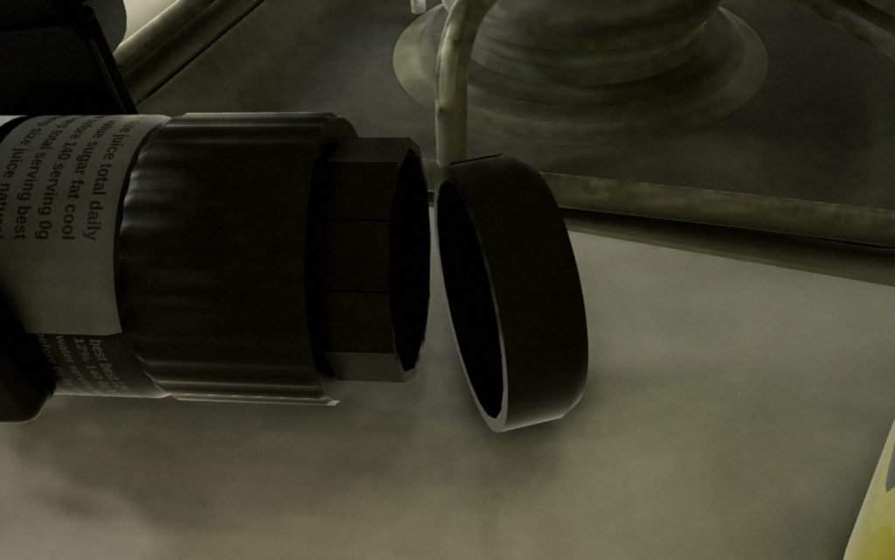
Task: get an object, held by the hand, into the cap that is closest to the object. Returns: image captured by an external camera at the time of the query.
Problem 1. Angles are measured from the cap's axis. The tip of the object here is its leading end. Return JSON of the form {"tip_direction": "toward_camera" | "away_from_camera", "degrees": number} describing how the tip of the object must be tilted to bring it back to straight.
{"tip_direction": "away_from_camera", "degrees": 18}

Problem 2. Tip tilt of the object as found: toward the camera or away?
As found, the tip is tilted 18° toward the camera.

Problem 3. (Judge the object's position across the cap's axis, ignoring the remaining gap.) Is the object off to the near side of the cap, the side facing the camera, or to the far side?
near

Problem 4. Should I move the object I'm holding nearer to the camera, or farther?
I should move it farther.
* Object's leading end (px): (412,260)
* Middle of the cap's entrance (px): (467,299)
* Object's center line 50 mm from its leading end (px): (91,255)
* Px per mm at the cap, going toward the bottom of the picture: 6.5
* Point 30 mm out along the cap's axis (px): (273,340)
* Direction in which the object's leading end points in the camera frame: [0.99, 0.02, -0.14]
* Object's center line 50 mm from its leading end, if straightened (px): (59,331)
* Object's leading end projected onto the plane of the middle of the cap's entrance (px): (464,250)
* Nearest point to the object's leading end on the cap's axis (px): (417,310)
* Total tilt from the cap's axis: 21 deg
